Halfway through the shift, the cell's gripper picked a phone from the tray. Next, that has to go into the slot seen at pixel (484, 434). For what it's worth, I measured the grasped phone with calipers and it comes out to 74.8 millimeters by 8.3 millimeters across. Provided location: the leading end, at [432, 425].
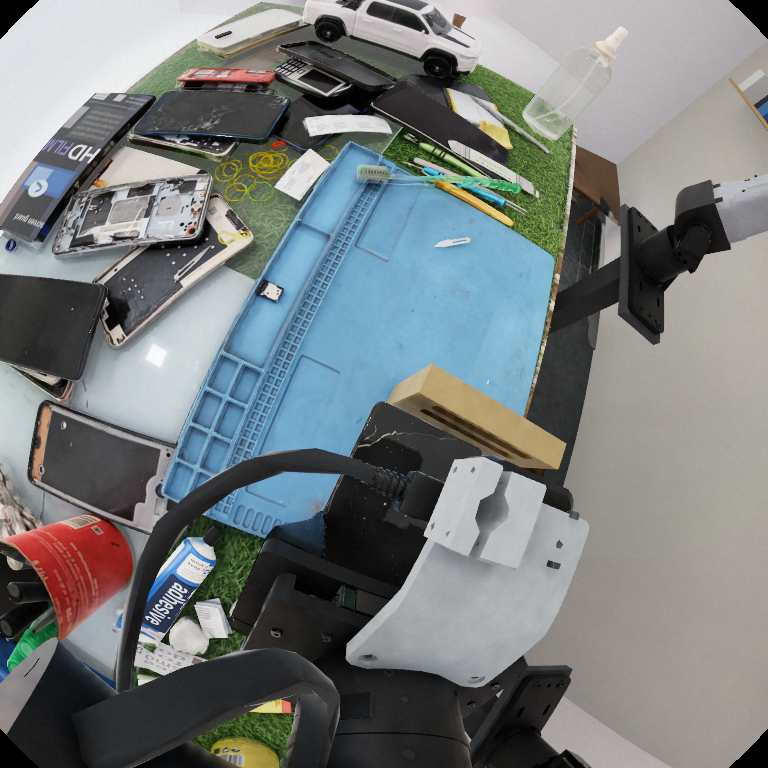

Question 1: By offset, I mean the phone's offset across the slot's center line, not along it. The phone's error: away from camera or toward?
Toward the camera.

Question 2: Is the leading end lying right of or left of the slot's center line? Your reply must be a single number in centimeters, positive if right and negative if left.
-3.20

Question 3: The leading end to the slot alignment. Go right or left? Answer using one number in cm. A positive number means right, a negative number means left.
3.20

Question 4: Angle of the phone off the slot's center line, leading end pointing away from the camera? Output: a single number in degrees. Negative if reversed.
-4

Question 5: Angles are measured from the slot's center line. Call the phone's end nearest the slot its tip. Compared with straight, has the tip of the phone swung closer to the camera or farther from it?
closer
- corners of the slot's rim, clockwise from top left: [429, 407], [437, 405], [534, 459], [524, 458]
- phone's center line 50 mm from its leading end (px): [397, 501]
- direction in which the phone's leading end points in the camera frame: [0.43, -0.89, 0.18]
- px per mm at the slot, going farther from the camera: 0.4
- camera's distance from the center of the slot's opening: 22.8 cm
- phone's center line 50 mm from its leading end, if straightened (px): [397, 501]
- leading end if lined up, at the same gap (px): [478, 449]
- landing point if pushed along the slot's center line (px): [439, 410]
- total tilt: 4 degrees
